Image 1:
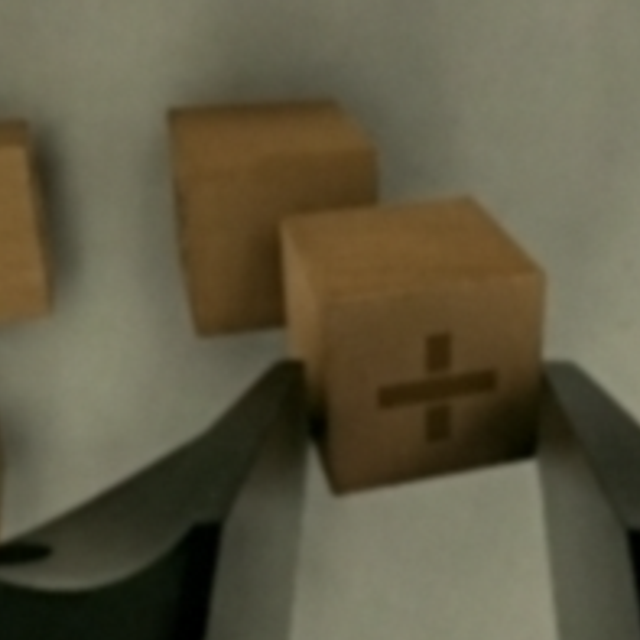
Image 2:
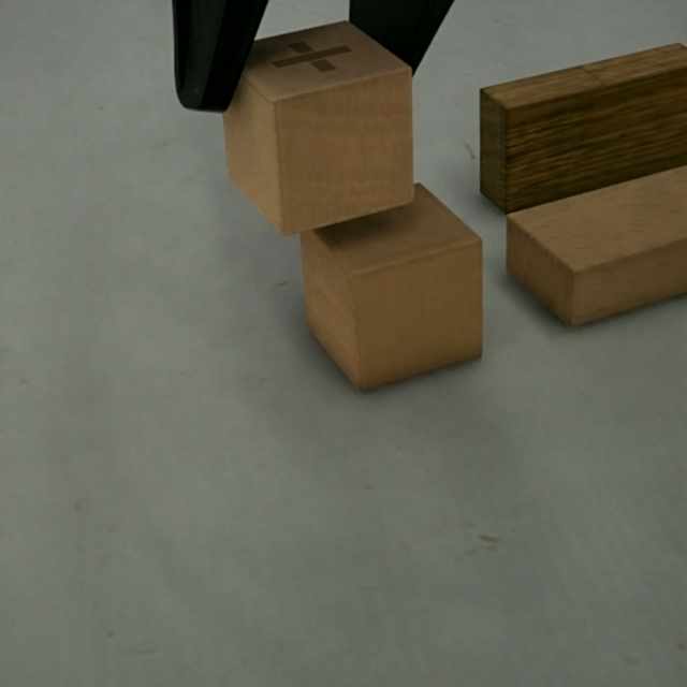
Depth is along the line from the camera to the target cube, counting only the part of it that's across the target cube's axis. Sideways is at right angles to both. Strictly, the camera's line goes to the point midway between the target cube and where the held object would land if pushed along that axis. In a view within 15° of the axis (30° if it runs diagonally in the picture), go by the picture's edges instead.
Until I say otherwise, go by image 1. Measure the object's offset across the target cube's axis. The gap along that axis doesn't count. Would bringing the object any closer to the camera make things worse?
No
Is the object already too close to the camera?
No
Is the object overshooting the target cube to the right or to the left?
right
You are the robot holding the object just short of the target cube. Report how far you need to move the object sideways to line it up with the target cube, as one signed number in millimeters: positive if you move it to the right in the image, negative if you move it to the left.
-9.3 mm
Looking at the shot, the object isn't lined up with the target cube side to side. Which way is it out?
Right
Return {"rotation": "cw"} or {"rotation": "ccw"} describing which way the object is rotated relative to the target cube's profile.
{"rotation": "ccw"}
